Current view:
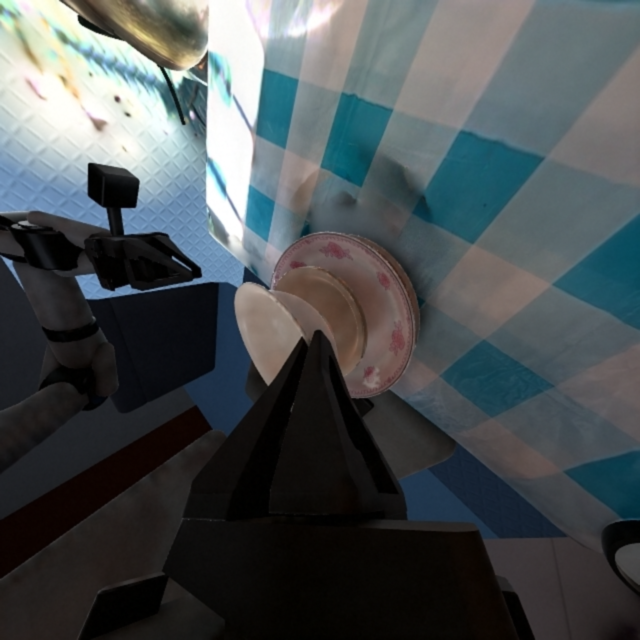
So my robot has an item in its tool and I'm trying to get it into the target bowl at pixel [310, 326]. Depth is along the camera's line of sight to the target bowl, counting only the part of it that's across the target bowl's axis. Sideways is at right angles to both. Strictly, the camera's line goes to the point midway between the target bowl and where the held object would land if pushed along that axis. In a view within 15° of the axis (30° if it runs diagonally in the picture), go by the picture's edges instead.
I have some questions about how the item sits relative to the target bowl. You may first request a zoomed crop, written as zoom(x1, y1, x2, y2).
zoom(200, 190, 460, 450)
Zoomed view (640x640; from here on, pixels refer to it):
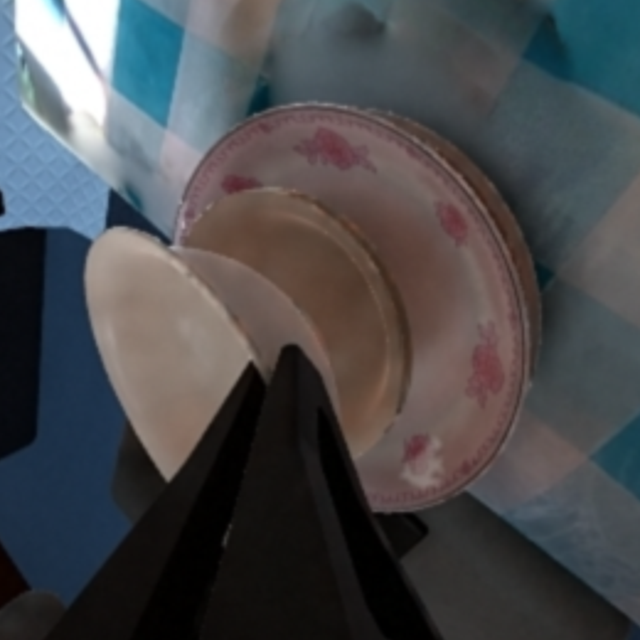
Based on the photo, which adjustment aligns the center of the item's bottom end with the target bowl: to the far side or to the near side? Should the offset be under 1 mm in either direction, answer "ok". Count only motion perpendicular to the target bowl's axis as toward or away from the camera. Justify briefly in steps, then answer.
Leading end at (283, 350), target bowl at (272, 335)
Gap along the axis ≈ 14.1 mm
Pushed straight in, it lands at (307, 336)
Its miss has a component of 29.6 px to the near side
Scale that way ≈ 1.82 px/mm
Offset = 29.6 / 1.82 = 16.3 mm
Answer: far side
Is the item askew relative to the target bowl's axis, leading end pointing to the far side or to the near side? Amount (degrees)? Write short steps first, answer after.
If it were straight, the item would be seen about 46° from end-on
It's seen about 57° from end-on
Its tail end leans 57 - 46 = 11° to the far side, so its leading end points to the near side
Answer: near side, 11°
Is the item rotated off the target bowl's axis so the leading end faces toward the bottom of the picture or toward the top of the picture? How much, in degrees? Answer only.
up, 1°
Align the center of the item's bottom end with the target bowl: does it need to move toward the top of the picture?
yes
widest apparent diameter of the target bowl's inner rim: 270 px
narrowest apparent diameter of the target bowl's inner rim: 190 px
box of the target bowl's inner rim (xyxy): [183, 199, 392, 455]
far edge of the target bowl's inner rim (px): (204, 374)
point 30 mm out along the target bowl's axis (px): (218, 364)
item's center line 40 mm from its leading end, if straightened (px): (199, 399)
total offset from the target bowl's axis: 17.7 mm
